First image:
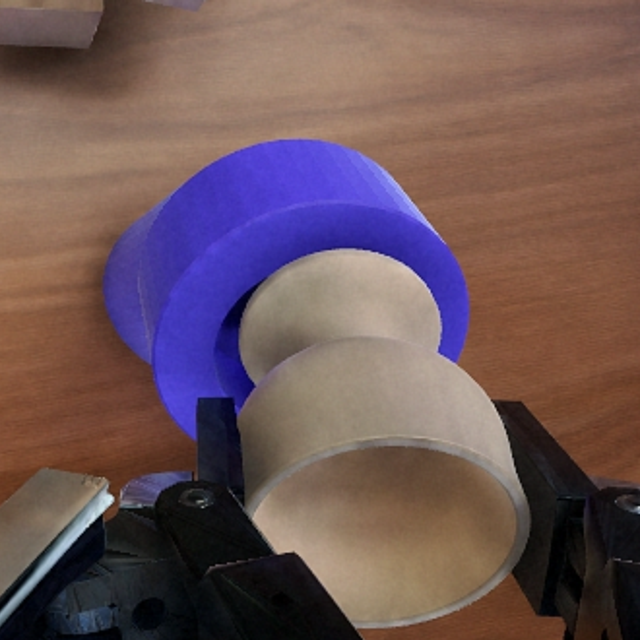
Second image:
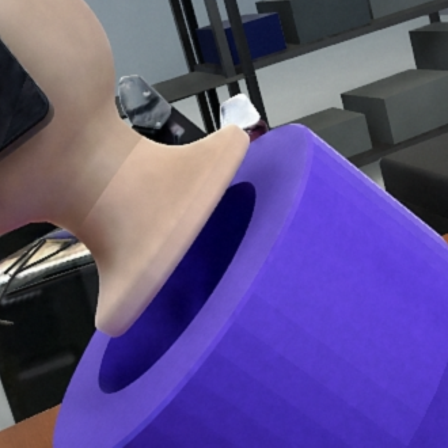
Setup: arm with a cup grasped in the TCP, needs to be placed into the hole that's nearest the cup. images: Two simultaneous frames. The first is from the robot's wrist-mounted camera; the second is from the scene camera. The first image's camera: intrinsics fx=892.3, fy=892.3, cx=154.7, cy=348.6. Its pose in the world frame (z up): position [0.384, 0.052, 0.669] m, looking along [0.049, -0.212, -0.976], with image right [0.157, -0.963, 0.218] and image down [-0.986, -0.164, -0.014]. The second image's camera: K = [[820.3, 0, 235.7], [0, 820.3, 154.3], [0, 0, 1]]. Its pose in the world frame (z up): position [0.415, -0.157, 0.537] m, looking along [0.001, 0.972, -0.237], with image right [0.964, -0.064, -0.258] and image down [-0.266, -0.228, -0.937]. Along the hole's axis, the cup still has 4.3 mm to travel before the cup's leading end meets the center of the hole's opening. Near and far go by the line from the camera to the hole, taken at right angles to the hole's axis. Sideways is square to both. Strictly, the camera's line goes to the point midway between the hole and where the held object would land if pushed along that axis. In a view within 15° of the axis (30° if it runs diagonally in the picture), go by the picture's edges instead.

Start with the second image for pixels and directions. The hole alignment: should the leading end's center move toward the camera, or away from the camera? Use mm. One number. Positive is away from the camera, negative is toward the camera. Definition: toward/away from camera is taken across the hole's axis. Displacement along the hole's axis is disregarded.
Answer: 4
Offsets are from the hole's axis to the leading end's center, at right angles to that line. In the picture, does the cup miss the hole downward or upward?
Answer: It misses upward in the picture.
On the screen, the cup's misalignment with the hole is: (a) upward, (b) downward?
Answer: (a) upward
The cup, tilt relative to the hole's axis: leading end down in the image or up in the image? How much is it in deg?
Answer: Up, 2 degrees
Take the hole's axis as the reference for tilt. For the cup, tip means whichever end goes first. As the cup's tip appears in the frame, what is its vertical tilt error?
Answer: Tip tilted up
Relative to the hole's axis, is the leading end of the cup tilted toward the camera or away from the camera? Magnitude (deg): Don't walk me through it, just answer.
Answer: Toward, 9 degrees
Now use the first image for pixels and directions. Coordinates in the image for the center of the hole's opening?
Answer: (312, 348)
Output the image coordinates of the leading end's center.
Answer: (336, 330)
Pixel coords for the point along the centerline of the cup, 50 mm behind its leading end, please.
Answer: (372, 507)
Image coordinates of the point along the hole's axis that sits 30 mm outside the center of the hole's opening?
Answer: (351, 436)
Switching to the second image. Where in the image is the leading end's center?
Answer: (185, 236)
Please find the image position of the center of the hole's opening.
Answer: (175, 282)
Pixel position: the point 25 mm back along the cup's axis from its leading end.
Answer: (61, 153)
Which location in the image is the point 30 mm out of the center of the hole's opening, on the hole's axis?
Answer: (33, 179)
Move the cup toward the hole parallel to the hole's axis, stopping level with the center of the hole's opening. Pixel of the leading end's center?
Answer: (204, 250)
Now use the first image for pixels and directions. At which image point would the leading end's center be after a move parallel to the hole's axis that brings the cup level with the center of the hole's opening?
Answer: (331, 319)
